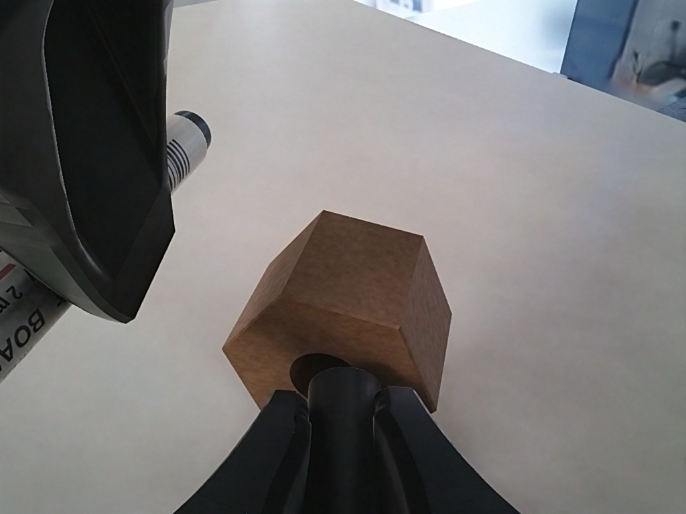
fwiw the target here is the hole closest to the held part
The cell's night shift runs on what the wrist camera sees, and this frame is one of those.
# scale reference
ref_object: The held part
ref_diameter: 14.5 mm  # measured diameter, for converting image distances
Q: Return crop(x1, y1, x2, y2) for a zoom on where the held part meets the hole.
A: crop(190, 184, 520, 514)
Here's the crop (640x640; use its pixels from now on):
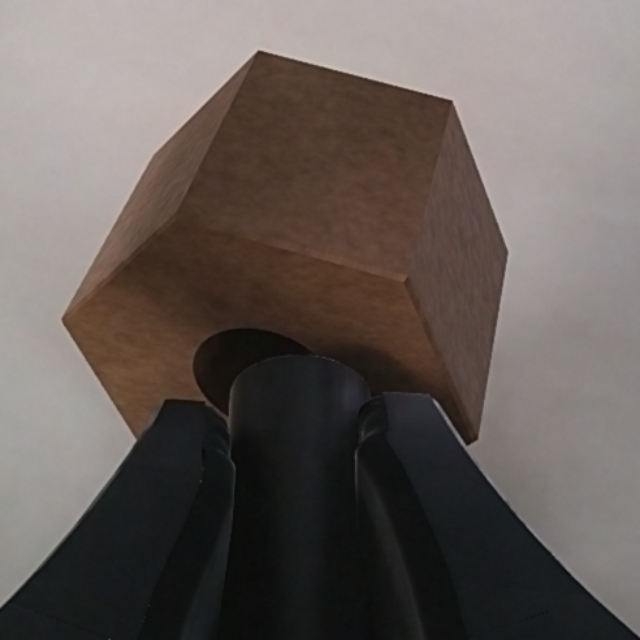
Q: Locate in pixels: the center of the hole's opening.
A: (264, 382)
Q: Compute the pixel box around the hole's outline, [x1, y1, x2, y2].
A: [192, 328, 336, 432]
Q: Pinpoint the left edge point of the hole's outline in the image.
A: (193, 357)
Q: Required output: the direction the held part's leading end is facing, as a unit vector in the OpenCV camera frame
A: [0.01, -0.70, 0.71]
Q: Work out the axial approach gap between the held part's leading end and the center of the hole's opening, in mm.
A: 6.0 mm
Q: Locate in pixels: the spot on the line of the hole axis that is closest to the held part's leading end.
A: (249, 423)
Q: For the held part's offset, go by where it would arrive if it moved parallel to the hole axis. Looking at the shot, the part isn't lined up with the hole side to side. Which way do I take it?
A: Left
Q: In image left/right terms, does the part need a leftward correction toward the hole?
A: Yes
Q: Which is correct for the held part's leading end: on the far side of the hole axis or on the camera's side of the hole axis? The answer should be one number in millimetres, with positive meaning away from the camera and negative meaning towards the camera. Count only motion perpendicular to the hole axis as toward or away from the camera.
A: -7.3
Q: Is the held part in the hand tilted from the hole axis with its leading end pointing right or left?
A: Left
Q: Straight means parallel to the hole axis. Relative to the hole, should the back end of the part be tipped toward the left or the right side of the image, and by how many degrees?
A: Toward the left side, 15 degrees
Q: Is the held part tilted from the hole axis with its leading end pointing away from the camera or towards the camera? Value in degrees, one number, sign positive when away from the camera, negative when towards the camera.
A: -5
